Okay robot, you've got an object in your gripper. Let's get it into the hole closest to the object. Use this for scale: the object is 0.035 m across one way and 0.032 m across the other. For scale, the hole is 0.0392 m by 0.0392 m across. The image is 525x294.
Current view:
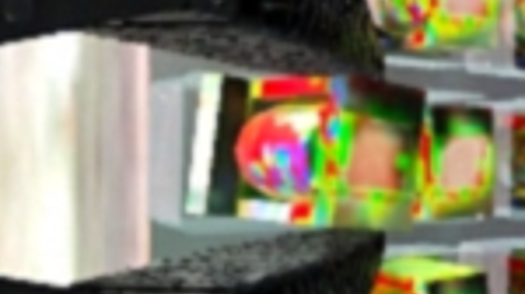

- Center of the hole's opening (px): x=267, y=154
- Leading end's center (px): x=257, y=152
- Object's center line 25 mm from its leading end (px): x=312, y=153
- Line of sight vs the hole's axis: 21°
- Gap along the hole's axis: 5.6 mm
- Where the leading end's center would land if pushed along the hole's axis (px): x=249, y=152
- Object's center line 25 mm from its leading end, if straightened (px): x=300, y=155
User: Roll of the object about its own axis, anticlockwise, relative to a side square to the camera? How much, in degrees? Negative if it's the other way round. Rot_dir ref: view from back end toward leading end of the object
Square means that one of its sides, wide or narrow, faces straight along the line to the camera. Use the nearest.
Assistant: -6
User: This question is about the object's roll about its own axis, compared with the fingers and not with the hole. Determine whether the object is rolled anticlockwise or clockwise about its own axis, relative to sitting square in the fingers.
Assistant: Clockwise
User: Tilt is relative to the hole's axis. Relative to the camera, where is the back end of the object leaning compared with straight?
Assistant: Away from the camera
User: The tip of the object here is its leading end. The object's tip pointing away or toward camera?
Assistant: toward
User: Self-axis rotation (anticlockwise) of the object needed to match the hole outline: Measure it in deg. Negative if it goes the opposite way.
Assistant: 6
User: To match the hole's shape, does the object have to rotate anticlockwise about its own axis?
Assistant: Yes
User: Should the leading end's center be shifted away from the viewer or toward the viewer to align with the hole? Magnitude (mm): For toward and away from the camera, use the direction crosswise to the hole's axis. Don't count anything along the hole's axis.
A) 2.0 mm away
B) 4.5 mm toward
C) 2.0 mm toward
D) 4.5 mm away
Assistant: D
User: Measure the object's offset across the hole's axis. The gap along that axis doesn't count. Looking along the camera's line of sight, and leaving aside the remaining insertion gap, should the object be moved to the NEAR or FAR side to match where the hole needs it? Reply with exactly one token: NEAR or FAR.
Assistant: FAR
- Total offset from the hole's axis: 4.6 mm
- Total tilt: 6°
